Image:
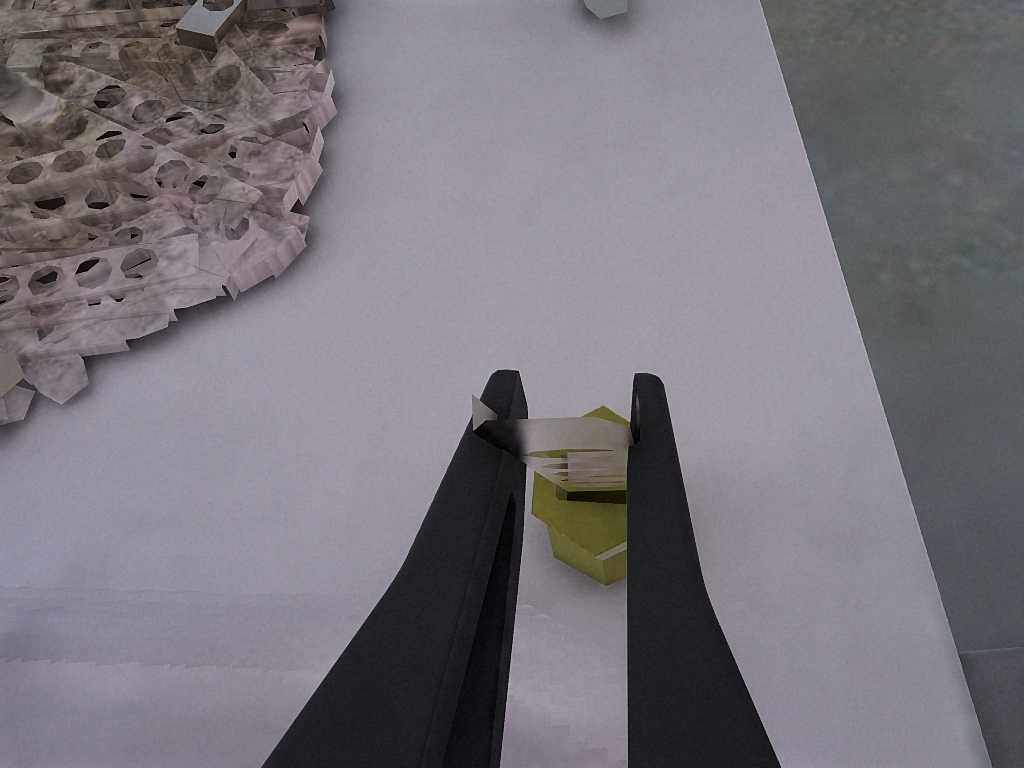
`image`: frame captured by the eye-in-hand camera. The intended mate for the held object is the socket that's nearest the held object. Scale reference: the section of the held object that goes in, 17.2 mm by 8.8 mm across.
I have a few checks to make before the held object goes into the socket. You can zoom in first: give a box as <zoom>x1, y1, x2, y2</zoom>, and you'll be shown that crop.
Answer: <zoom>510, 400, 690, 580</zoom>
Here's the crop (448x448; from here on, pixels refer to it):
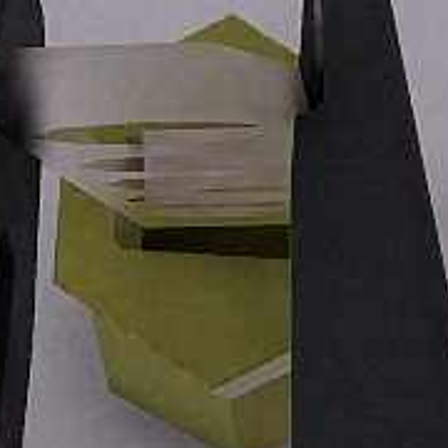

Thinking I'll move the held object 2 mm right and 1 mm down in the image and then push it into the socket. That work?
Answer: No. That move goes the wrong way. Twist the held object 5 deg clockwise, as seen from its tail end. Shift the held object 2 mm left and 1 mm down in the image. Then slide it straight in.
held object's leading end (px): (241, 177)
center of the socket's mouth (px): (221, 198)
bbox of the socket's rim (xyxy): [112, 136, 331, 262]
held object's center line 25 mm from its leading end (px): (222, 141)
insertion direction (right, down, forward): [0.13, 0.19, 0.97]

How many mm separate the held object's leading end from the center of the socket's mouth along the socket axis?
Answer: Unclear when looking along the axis: about 6 to 29 mm. A side view would help.
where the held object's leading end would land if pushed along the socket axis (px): (245, 188)
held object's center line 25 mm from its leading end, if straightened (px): (225, 138)
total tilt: 1 deg
